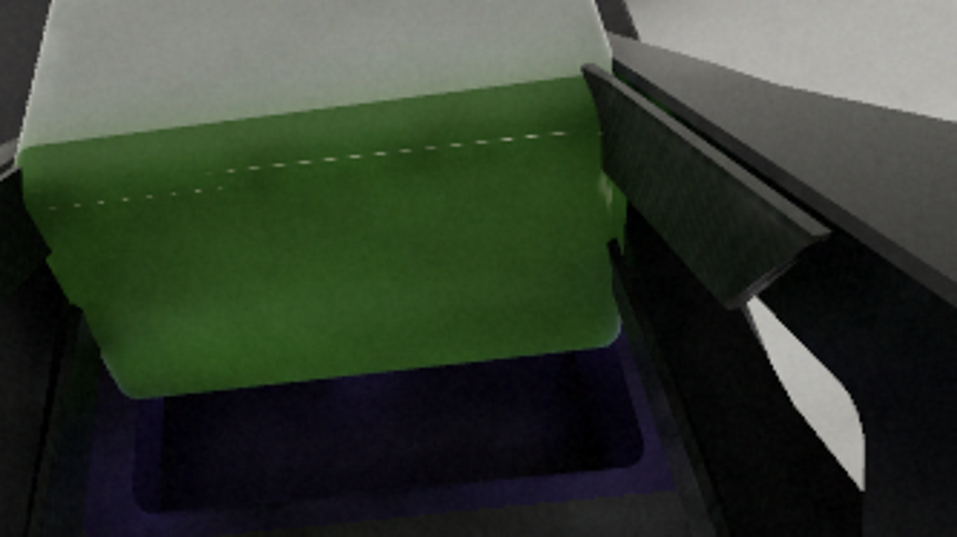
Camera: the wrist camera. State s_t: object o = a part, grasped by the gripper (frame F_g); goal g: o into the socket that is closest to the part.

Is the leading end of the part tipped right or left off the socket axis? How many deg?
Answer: right, 6.9 degrees
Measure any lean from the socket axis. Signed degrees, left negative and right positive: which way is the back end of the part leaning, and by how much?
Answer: -6.9°
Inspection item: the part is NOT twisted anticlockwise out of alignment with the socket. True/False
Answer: True
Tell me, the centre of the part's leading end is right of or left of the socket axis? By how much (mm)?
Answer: left, 1.8 mm
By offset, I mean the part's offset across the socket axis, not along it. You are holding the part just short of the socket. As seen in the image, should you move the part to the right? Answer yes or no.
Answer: Yes
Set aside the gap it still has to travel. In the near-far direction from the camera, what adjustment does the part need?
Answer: Move it nearer the camera.
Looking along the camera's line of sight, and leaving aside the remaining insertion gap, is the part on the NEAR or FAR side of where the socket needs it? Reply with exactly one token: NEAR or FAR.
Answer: FAR
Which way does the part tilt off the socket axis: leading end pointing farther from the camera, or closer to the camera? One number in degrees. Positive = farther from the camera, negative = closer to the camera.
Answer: -1.0
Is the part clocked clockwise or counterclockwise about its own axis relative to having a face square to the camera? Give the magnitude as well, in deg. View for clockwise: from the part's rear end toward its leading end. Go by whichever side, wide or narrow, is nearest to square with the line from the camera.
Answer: clockwise, 8.2 degrees
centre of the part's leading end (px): [361, 267]
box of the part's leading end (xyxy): [122, 145, 622, 408]
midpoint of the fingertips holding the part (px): [335, 152]
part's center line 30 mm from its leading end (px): [320, 92]
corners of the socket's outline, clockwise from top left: [144, 269], [581, 230], [650, 465], [130, 516]
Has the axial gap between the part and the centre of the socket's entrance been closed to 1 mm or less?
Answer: no
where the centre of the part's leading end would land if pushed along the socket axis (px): [361, 302]
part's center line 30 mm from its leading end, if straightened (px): [358, 95]
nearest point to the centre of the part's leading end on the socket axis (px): [378, 325]
